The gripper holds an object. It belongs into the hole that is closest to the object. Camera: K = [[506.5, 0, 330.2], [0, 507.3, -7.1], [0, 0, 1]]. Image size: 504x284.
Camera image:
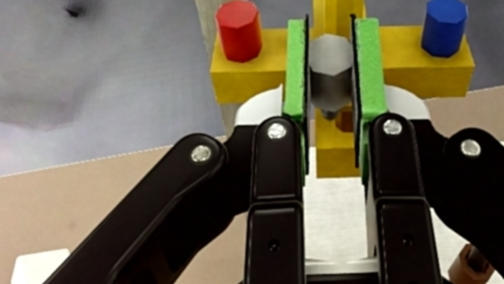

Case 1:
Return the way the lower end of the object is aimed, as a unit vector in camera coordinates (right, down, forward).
[0.00, 0.70, 0.71]

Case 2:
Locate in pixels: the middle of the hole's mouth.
(347, 119)

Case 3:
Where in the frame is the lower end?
(330, 117)

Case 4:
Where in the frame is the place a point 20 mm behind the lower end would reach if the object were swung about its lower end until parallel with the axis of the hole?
(330, 82)

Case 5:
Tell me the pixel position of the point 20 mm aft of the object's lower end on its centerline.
(330, 86)

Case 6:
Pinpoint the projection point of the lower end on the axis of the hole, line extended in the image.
(347, 117)

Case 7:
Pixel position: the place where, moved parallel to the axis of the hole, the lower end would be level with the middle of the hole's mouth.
(330, 119)

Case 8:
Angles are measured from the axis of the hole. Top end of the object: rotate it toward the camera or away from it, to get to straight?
Away

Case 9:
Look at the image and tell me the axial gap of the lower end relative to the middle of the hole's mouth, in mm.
1.4

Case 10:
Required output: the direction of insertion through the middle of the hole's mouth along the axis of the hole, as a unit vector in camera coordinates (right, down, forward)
[-0.01, 0.75, 0.66]
